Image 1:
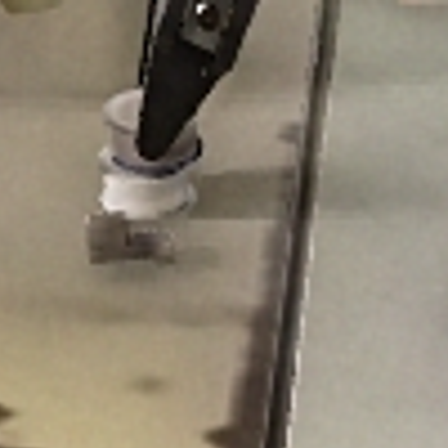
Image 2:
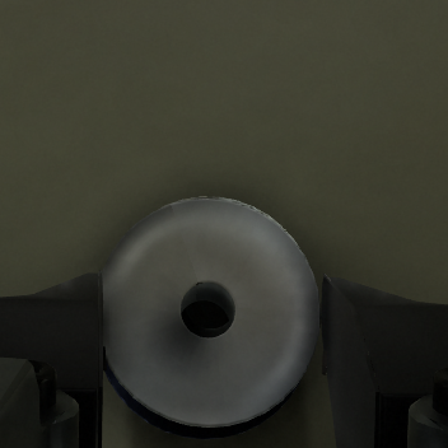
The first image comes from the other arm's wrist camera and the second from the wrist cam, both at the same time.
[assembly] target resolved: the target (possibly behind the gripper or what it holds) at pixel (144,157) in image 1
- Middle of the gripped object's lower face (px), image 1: x=156, y=151
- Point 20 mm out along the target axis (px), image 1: x=136, y=77
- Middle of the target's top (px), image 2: x=210, y=302
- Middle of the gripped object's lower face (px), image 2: x=203, y=327
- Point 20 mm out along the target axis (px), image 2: x=223, y=271
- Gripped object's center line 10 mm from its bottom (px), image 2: x=207, y=310
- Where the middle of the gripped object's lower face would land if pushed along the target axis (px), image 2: x=202, y=330
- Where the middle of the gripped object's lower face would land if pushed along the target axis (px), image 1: x=157, y=158
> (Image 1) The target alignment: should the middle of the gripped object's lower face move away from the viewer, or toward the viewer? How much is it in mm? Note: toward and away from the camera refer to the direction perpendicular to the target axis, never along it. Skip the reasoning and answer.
Away, 1.1 mm
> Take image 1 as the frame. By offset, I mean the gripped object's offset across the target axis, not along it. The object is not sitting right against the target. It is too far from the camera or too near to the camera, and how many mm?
Too near to the camera, by 1.1 mm.
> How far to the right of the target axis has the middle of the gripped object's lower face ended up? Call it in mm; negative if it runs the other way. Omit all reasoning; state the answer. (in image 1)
3.3
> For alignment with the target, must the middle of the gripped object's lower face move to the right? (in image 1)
No
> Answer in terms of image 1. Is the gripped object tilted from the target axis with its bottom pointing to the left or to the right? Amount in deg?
Right, 2°
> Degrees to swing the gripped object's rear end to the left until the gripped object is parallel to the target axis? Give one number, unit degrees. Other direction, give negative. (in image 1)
-2
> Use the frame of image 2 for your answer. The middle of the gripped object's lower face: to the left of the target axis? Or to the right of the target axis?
Left
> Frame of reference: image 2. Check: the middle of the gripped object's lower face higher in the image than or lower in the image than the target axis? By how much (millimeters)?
Lower, 3.3 mm
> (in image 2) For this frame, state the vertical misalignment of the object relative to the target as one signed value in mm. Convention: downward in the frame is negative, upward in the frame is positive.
-3.3 mm
